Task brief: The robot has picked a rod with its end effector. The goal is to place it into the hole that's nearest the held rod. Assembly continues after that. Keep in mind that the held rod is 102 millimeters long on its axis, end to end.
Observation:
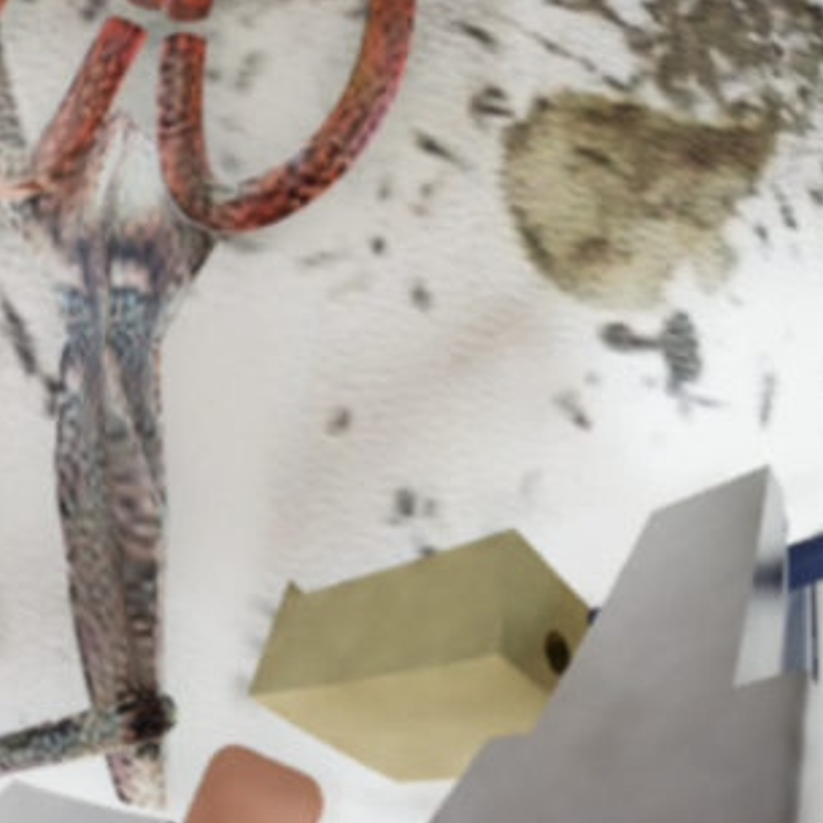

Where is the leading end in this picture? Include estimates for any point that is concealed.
(598, 626)
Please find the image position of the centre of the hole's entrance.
(558, 653)
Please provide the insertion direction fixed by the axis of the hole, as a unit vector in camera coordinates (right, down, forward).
[-0.86, 0.36, 0.36]
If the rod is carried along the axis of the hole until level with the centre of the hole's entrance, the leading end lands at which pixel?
(561, 635)
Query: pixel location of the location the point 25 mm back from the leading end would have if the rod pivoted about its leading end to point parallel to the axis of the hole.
(790, 569)
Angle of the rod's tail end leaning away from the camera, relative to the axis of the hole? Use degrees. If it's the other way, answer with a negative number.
-7
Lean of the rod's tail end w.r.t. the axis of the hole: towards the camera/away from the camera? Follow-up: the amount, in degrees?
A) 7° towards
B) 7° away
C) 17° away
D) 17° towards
A
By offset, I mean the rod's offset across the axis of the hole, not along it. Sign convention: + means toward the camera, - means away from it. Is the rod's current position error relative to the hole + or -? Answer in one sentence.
The error is -.
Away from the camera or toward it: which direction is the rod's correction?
Toward the camera.
